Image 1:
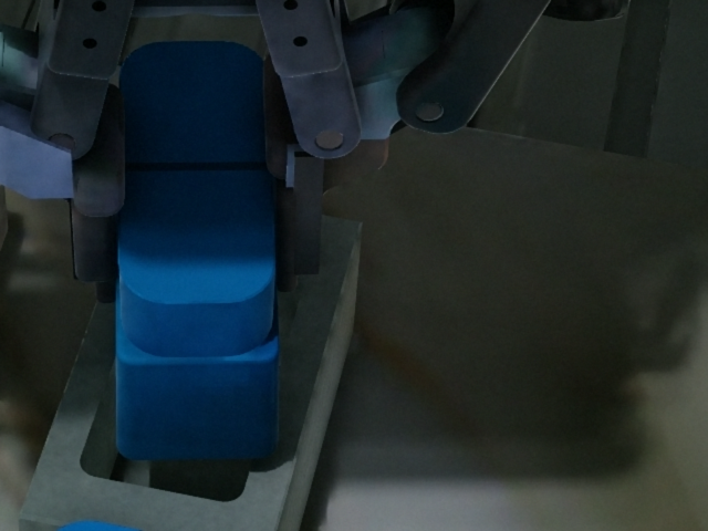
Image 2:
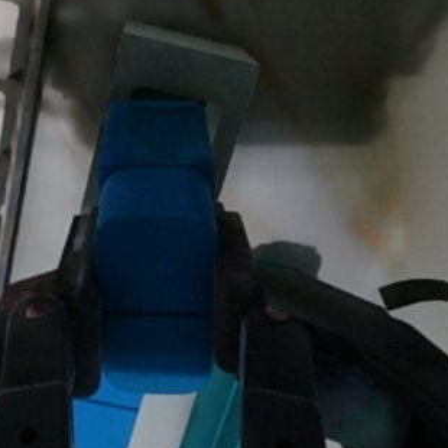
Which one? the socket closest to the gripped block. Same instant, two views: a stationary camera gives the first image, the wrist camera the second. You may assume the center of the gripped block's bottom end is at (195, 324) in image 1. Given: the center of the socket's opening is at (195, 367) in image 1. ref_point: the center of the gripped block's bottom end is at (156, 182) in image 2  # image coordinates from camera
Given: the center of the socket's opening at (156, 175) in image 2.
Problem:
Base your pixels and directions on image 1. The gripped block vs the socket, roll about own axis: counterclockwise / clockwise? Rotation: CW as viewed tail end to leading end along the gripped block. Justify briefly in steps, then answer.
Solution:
Across its leading end, its midline runs from (116, 325) to (273, 322)
Matched to the socket, that would run from (119, 308) to (271, 339)
So it's rolled about 15° counterclockwise
Final answer: counterclockwise
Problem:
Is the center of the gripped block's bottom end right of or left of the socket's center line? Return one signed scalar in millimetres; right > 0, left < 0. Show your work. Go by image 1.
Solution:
Leading end at (195, 324), socket at (195, 367)
Gap along the axis ≈ 10.9 mm
Pushed straight in, it lands at (194, 357)
Its miss has a component of 1.4 px left
Scale that way ≈ 4.77 px/mm
Offset = 1.4 / 4.77 = 0.3 mm
Final answer: -0.3
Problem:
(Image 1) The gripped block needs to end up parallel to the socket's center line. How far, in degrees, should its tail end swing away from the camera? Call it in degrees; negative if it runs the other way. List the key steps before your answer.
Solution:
If it were straight, the gripped block would be seen about 41° from end-on
It's seen about 32° from end-on
Its tail end leans 41 - 32 = 9° towards the camera, so its leading end points away from the camera
Final answer: 9
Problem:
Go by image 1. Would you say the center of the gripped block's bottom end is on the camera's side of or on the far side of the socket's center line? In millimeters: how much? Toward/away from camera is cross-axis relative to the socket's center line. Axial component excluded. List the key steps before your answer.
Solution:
Image 1: leading end at (195, 324), socket at (195, 367)
Image 2: leading end at (156, 182), socket at (156, 175)
Let g be the gap along the axis, d the offset away from image 1's camera, and s the offset to the right in image 1
s ≈ -0.3 mm
In image 1 it looks 9.0 mm out along the axis: 0.64 g + 0.77 d = 9.0
In image 2 it looks 2.2 mm out along the axis: 0.42 g - 0.91 d + 0.05 s = 2.2
Solving: g = 10.9 mm, d = 2.6 mm
Final answer: far side, 2.6 mm
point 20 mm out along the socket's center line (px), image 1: (197, 304)
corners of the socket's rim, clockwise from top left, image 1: (155, 240), (308, 269), (239, 505), (75, 472)
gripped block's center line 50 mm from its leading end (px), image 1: (195, 186)
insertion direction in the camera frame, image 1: [-0.06, 0.67, 0.74]
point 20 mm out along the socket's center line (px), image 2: (157, 201)
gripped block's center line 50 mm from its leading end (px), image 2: (156, 293)
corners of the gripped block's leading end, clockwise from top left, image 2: (106, 100), (205, 100), (199, 253), (114, 252)
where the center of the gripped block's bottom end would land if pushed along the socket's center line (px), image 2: (155, 169)
